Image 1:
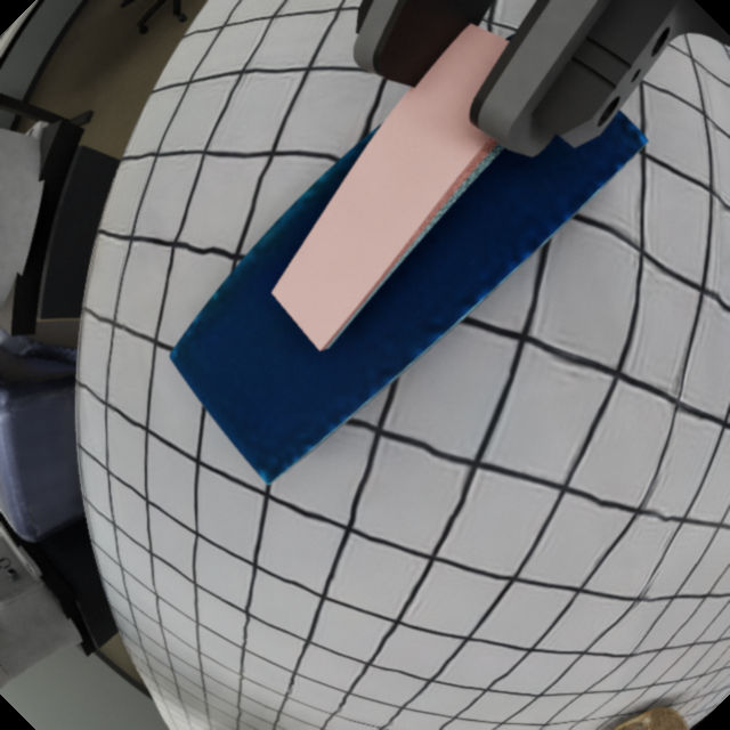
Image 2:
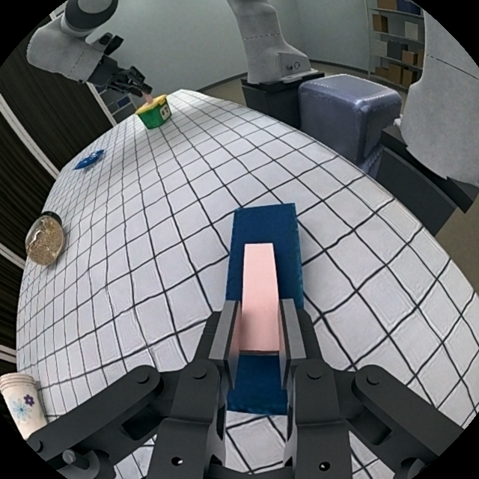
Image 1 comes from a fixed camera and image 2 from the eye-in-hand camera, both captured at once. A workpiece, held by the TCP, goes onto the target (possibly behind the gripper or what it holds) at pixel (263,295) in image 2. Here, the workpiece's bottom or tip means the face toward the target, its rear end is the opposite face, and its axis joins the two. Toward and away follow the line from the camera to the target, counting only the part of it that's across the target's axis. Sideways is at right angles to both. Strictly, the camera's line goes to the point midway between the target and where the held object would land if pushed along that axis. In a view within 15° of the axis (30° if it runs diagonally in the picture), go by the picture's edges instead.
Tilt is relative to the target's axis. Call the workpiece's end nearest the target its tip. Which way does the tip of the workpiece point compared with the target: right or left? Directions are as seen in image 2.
Left
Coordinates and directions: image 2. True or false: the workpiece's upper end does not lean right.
false
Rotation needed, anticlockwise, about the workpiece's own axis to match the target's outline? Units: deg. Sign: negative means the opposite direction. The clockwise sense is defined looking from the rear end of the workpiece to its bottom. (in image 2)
-3
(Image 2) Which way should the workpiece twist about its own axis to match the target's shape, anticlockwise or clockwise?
Clockwise
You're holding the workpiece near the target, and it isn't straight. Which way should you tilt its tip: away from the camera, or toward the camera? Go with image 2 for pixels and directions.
away
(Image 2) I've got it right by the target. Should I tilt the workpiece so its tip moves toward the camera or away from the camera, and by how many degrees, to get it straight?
Tip away from the camera, 10°
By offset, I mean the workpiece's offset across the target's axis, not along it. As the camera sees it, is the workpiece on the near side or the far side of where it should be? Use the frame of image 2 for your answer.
the near side
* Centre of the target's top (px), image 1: [403, 225]
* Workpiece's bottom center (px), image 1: [406, 188]
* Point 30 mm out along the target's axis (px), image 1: [382, 173]
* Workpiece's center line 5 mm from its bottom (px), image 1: [397, 181]
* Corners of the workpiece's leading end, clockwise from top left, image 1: [480, 48], [558, 92], [331, 347], [281, 290]
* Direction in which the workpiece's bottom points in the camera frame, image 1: [0.45, -0.19, 0.87]
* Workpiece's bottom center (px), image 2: [259, 293]
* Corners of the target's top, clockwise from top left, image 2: [233, 207], [295, 201], [302, 416], [214, 409]
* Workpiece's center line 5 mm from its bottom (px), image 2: [259, 289]
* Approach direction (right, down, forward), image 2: [0.24, 0.53, 0.82]
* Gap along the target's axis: 16.6 mm
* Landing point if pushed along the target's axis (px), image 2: [263, 301]
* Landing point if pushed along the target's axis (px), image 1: [413, 214]
